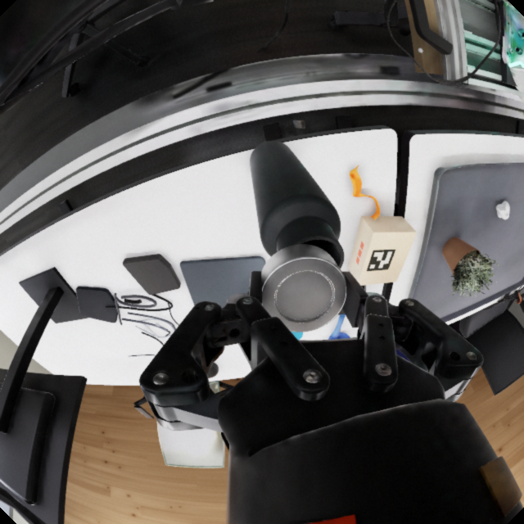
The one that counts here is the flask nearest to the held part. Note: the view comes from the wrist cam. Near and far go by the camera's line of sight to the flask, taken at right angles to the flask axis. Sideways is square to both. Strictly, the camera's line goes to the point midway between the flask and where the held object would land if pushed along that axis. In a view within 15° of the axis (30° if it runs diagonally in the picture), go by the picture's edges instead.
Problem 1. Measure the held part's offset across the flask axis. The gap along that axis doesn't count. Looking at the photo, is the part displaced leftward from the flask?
Yes
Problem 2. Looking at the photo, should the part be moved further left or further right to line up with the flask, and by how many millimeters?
Further right, 13.3 mm
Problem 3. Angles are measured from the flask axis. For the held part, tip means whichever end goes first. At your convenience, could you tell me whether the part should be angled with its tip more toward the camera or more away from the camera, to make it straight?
Toward
